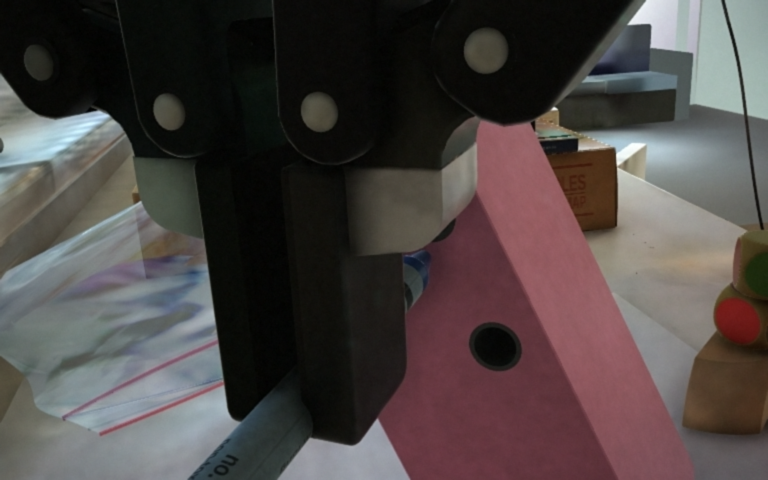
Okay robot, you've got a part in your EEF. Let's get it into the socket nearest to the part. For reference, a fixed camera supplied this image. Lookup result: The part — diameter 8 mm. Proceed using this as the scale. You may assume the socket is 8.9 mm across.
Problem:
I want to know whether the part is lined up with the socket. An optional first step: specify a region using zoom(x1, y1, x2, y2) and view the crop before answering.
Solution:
zoom(350, 140, 560, 350)
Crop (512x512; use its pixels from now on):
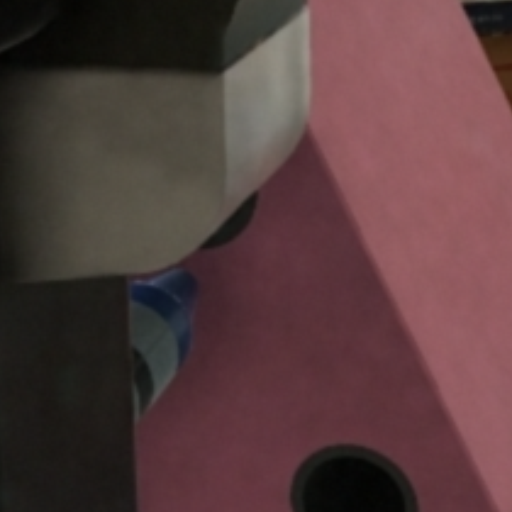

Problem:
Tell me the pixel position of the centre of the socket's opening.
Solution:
[193, 185]

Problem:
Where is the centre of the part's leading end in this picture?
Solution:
[184, 283]

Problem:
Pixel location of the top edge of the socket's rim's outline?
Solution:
[194, 133]

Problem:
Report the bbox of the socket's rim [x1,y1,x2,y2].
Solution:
[143, 133, 244, 236]

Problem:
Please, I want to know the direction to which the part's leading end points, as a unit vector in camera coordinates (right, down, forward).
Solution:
[0.37, -0.36, 0.86]

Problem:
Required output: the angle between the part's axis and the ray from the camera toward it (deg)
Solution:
30

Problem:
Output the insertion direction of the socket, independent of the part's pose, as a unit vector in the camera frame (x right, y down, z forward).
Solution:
[0.38, -0.31, 0.87]

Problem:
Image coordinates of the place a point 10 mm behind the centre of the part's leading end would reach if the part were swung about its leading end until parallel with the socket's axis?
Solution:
[140, 326]

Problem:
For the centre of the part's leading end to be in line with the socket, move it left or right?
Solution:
Left

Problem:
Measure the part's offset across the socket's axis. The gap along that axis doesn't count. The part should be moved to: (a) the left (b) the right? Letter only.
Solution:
a

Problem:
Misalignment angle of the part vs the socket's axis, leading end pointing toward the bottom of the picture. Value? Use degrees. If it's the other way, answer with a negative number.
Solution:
-3

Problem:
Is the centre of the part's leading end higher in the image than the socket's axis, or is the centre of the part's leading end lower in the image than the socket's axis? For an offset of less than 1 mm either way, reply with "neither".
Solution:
Lower

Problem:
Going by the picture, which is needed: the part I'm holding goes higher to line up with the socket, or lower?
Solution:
higher
